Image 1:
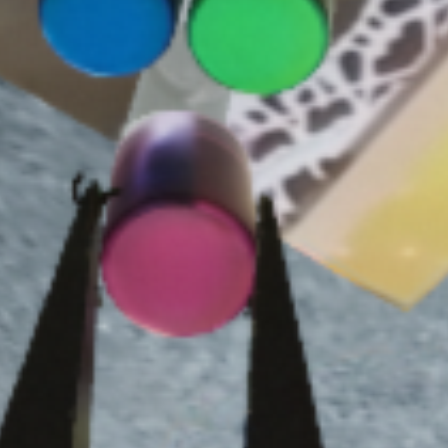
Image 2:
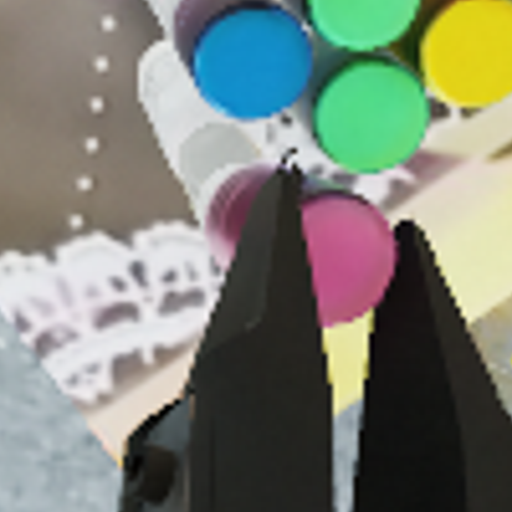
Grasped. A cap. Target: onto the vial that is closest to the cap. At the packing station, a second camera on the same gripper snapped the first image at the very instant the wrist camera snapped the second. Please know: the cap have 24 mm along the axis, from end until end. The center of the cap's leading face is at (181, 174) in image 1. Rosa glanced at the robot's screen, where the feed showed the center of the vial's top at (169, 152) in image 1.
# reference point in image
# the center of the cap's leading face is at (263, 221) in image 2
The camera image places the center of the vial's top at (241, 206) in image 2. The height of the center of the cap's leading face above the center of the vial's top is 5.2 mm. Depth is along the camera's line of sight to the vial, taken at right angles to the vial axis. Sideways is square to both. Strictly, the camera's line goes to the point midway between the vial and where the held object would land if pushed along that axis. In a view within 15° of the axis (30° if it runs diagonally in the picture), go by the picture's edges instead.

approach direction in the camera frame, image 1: [0.18, -0.50, 0.85]
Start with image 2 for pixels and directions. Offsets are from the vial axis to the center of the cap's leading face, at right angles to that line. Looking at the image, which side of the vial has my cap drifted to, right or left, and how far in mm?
Right, 1.7 mm
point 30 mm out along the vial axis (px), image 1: (130, 315)
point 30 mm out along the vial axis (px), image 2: (284, 289)
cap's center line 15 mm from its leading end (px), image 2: (307, 245)
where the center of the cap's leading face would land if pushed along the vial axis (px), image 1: (186, 150)
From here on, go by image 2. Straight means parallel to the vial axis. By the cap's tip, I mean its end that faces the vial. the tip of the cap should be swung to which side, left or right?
right
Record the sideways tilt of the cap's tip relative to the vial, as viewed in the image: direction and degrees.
Left, 13°
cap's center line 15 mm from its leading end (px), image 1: (179, 232)
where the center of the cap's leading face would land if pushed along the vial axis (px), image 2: (256, 208)
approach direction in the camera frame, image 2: [-0.12, -0.24, 0.96]
